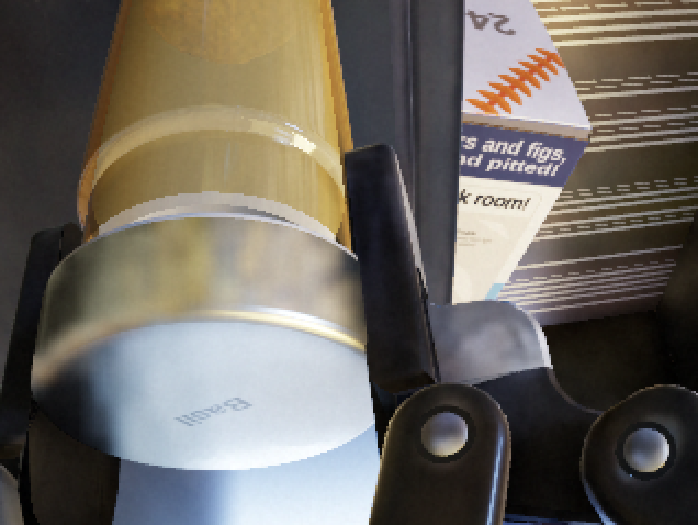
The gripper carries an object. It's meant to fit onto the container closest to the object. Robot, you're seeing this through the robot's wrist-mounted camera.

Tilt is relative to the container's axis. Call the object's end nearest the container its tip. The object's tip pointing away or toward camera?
toward
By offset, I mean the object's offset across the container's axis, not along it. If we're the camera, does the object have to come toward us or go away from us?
away from us
